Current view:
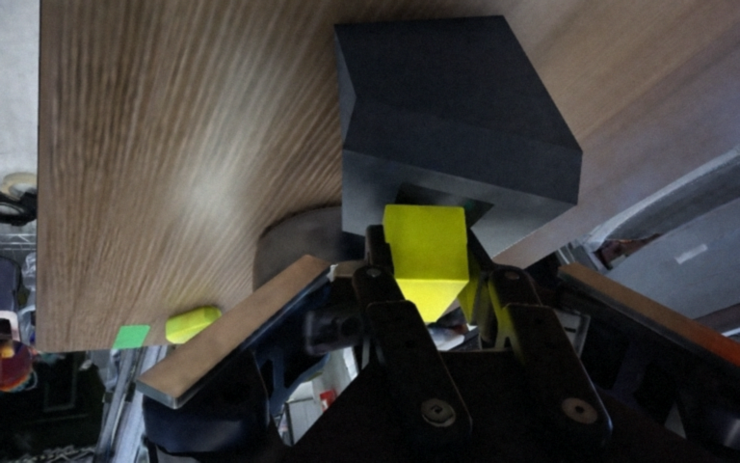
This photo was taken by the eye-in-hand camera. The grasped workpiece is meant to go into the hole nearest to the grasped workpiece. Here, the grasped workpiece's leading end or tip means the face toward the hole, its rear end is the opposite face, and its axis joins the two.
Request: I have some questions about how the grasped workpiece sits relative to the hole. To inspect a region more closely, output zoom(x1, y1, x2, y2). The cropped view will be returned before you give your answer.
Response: zoom(290, 120, 520, 350)
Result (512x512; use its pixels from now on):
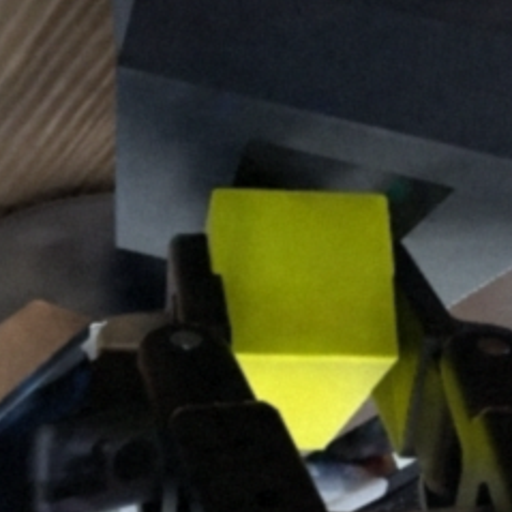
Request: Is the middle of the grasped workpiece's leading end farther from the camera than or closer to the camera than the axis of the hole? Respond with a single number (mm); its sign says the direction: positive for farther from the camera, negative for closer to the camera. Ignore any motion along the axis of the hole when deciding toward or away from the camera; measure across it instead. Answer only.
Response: 0.2
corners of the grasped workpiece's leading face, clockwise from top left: [212, 185], [387, 191], [318, 320], [186, 317]
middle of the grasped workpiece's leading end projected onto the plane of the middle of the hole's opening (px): [283, 215]
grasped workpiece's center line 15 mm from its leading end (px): [276, 336]
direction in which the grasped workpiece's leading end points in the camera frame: [0.00, -0.90, 0.43]
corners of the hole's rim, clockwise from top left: [248, 138], [456, 187], [359, 279], [210, 244]
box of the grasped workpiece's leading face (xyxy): [186, 185, 387, 320]
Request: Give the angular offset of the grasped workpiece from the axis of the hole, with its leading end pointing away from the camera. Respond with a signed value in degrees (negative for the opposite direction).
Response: 8.8
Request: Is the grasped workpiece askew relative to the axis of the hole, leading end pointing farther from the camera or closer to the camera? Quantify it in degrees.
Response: 8.8° farther
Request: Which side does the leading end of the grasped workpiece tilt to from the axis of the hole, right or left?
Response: left
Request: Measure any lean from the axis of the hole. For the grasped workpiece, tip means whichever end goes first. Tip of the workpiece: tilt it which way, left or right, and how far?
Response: 13.1° to the right
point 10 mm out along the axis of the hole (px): [303, 269]
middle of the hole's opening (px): [313, 220]
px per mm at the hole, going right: 5.2
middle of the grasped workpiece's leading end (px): [273, 262]
